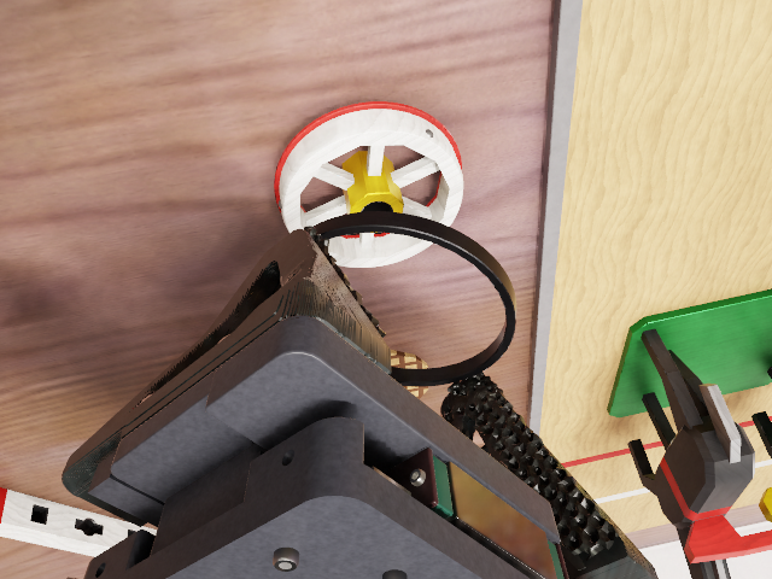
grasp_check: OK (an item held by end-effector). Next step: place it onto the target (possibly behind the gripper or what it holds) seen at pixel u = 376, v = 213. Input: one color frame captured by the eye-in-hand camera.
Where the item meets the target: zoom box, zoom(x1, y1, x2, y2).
zoom(220, 130, 570, 480)
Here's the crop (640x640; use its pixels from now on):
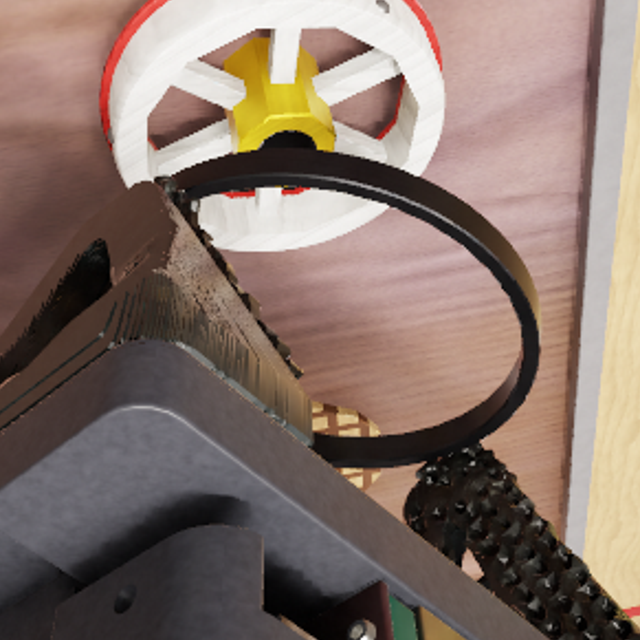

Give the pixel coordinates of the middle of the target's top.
(285, 153)

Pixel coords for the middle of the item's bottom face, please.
(321, 313)

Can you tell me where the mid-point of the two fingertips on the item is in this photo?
(302, 343)

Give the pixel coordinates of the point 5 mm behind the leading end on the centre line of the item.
(316, 336)

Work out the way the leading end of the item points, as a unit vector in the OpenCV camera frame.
[0.17, -0.73, 0.66]

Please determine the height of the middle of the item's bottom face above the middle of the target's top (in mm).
44.8

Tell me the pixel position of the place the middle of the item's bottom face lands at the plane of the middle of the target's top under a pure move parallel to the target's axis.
(278, 133)

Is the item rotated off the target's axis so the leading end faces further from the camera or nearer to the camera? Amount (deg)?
5 deg further

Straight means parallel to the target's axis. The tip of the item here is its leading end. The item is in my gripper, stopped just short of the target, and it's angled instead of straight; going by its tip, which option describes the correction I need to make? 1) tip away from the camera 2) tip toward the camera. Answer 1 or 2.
2

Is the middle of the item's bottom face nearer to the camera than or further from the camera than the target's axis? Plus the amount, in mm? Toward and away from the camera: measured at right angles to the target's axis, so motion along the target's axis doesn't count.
5.5 mm nearer

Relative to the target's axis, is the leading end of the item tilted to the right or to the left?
Right

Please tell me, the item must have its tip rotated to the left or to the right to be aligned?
To the left.
